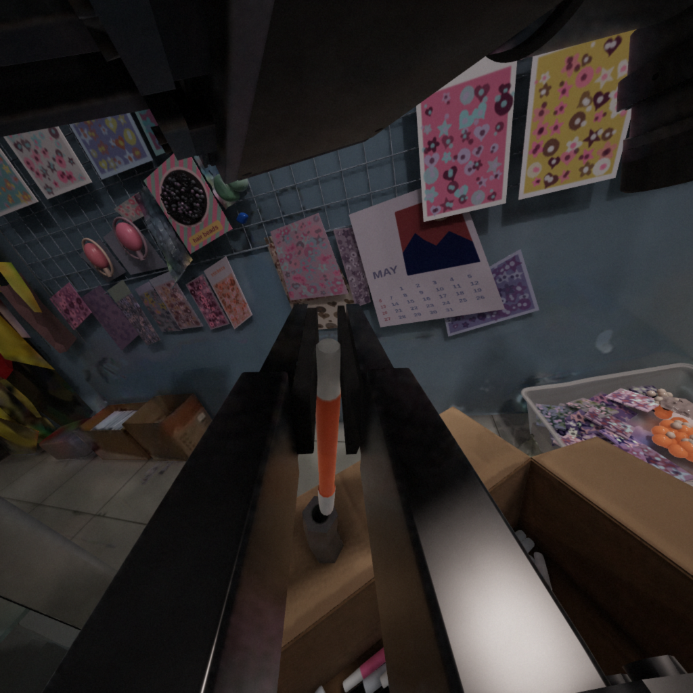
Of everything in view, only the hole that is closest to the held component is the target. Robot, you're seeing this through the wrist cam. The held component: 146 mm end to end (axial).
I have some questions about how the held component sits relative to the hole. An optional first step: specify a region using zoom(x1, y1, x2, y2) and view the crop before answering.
zoom(250, 470, 390, 610)
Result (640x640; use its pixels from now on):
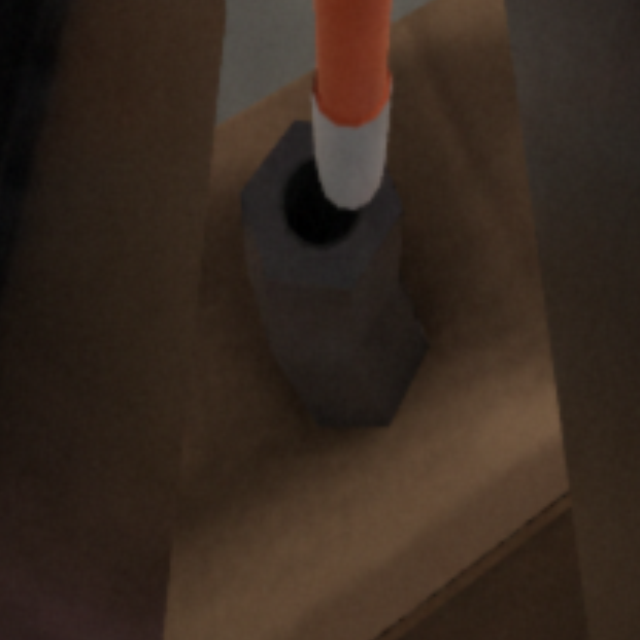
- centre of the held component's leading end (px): [350, 176]
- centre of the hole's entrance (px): [322, 199]
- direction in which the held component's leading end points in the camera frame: [-0.06, 0.73, 0.68]
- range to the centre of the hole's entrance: 22.6 cm
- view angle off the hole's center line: 21.7°
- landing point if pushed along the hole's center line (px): [347, 266]
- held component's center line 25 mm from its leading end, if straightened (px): [353, 89]
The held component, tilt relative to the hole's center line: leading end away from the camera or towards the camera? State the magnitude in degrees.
8.9° away
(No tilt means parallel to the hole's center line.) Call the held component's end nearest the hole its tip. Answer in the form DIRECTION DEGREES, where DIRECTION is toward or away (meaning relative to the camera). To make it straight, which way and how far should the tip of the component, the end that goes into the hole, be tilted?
toward 8.9
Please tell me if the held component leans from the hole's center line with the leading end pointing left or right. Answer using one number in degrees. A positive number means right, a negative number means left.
0.6
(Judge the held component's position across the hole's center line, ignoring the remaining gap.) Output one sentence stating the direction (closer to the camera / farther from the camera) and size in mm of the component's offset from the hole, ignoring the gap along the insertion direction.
The component is 10 mm closer to the camera.
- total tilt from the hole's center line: 9.0°
